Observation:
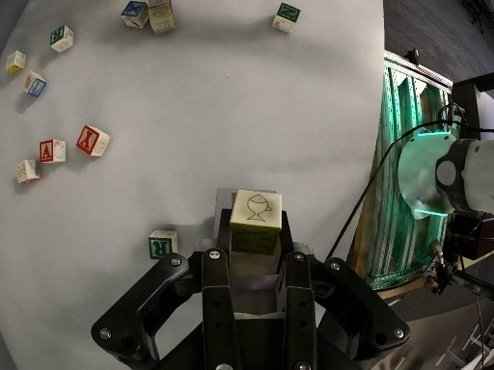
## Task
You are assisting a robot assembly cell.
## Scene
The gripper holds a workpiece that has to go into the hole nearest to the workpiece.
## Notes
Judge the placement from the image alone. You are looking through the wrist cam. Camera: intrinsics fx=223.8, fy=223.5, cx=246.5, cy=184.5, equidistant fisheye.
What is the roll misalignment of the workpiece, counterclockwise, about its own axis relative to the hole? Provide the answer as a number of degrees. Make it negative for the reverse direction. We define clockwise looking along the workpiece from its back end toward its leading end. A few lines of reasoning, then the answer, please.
Across its leading end, its midline runs from (232, 234) to (274, 239)
Matched to the hole, that would run from (232, 236) to (274, 236)
So it's rolled about 9° clockwise
So: -9

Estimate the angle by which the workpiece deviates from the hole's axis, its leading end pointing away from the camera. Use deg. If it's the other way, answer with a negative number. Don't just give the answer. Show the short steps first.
If it were straight, the workpiece would be seen about 46° from end-on
It's seen about 39° from end-on
Its back end leans 46 - 39 = 7° toward the camera, so its leading end points away from the camera
So: 7

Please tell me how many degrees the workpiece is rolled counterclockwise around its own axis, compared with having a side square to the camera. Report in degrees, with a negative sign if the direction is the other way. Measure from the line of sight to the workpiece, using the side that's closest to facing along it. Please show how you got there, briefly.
Across its leading end, its midline runs from (232, 234) to (274, 239)
Square to the camera, that would run from (232, 233) to (274, 239)
So it's rolled about 2° counterclockwise
So: 2

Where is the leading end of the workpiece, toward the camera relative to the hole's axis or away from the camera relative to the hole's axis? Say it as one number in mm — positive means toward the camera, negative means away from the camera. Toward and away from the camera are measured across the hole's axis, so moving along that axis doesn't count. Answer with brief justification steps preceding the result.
Leading end at (253, 236), hole at (252, 240)
Gap along the axis ≈ 11.8 mm
Pushed straight in, it lands at (251, 248)
Its miss has a component of 8.3 px toward the camera
Scale that way ≈ 0.94 px/mm
Offset = 8.3 / 0.94 = 8.8 mm
So: 8.8

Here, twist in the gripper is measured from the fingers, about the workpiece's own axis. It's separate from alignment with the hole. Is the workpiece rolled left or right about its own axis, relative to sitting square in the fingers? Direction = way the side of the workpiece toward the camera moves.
Left

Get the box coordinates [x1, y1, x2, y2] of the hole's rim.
[231, 225, 275, 255]

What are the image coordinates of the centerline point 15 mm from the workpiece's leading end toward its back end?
(255, 222)

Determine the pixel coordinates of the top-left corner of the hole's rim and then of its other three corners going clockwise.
(231, 225), (269, 226), (275, 255), (231, 255)

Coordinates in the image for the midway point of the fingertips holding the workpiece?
(253, 221)

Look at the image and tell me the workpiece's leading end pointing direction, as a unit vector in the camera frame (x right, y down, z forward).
[-0.08, 0.78, 0.62]

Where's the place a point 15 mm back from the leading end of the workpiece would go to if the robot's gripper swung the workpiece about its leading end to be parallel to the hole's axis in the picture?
(256, 220)
